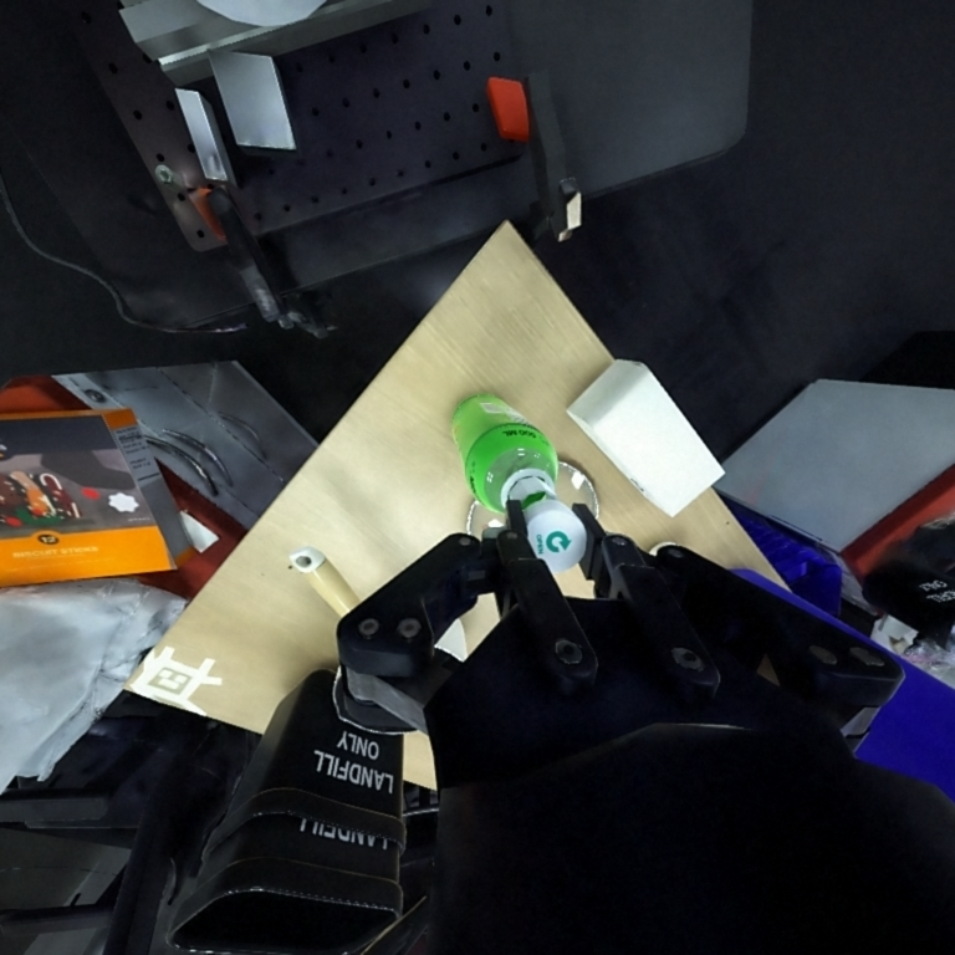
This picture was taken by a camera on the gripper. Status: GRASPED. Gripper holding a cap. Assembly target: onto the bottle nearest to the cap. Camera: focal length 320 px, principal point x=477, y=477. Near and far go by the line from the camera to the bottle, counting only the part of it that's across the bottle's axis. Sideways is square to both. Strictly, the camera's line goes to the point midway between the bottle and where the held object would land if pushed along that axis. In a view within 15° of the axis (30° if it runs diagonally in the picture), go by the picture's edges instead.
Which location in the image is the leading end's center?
x=546, y=527
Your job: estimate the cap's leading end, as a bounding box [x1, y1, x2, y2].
[516, 499, 575, 555]
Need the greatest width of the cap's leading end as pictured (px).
59
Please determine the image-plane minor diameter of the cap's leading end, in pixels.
56
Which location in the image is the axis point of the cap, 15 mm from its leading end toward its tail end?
x=552, y=537
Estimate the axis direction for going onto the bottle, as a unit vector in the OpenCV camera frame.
[-0.14, -0.38, 0.91]
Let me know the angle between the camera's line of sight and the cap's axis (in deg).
20.3
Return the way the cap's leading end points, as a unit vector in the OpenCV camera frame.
[0.03, -0.15, 0.99]
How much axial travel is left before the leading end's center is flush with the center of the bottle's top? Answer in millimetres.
12.9 mm
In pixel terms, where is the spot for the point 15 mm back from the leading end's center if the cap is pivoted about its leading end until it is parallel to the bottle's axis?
x=557, y=544
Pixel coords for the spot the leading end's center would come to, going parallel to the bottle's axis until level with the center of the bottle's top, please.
x=538, y=515
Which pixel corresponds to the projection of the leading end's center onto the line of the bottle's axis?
x=546, y=521
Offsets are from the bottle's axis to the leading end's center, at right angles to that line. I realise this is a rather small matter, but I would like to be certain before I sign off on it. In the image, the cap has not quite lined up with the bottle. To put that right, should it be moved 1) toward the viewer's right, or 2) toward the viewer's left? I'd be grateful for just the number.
1
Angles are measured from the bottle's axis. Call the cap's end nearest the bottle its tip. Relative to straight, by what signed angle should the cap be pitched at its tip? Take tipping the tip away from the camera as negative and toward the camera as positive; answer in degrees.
+17.0°
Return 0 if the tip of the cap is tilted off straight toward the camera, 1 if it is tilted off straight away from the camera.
1
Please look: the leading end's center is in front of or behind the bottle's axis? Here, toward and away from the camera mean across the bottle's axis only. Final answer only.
Behind
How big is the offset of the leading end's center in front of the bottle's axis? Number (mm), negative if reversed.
-3.2
